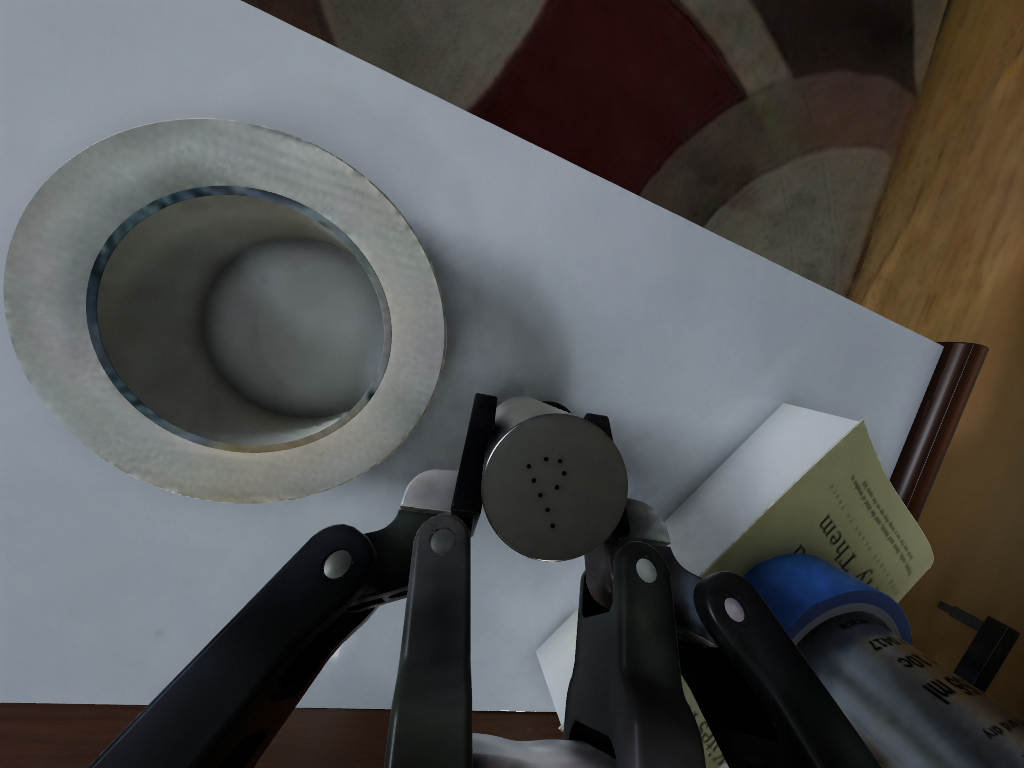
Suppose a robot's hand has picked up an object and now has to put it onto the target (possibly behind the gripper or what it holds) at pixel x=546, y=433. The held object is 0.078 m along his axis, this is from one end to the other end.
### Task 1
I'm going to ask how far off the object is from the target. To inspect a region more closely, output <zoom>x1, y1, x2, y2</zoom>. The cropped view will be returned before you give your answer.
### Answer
<zoom>400, 330, 720, 650</zoom>
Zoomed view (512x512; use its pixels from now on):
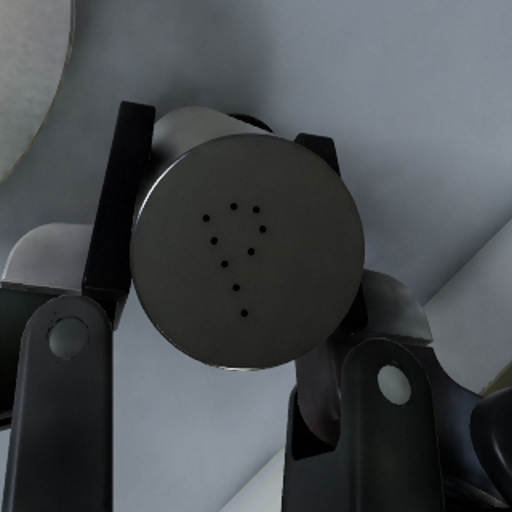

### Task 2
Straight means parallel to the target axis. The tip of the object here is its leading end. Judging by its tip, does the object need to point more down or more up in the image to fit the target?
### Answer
up

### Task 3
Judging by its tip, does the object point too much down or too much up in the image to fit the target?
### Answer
down
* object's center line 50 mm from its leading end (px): (219, 201)
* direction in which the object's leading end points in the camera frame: [-0.06, -0.01, 1.00]
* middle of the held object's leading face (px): (194, 159)

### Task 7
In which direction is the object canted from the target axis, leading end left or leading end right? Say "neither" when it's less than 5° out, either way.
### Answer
right
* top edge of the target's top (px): (235, 114)
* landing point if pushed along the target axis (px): (188, 152)
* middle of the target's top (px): (234, 164)

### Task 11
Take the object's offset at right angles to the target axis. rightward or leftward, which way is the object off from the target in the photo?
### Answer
leftward

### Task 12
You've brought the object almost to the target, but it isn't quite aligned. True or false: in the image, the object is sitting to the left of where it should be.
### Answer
True

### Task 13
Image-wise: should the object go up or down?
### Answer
Down
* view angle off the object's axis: 10°
